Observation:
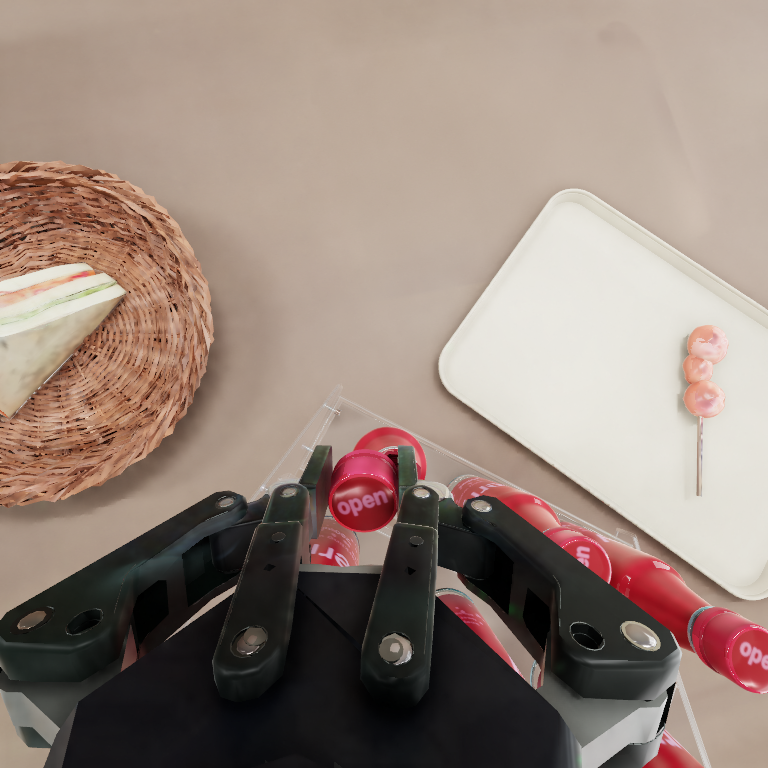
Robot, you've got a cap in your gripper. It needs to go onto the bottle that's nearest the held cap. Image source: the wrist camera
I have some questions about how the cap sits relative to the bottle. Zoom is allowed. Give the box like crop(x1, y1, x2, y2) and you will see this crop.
crop(270, 360, 460, 550)
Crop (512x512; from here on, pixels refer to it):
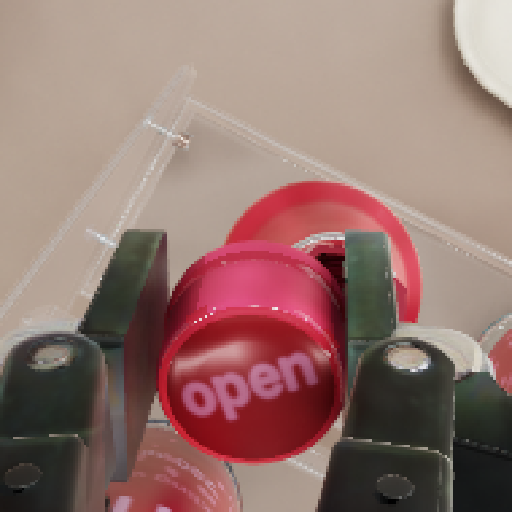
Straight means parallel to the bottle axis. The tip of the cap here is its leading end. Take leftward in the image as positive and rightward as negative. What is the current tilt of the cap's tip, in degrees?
-3°
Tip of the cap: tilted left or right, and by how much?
Right by 3°
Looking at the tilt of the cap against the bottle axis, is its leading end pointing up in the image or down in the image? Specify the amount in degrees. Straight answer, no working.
Up, 26 degrees
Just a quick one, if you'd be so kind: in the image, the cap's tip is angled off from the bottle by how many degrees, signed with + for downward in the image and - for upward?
-26°
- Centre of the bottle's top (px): [340, 312]
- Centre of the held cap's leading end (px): [257, 322]
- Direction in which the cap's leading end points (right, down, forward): [0.01, -0.30, 0.95]
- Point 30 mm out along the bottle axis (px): [357, 333]
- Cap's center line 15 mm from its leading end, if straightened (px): [257, 333]
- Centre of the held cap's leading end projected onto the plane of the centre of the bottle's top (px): [258, 316]
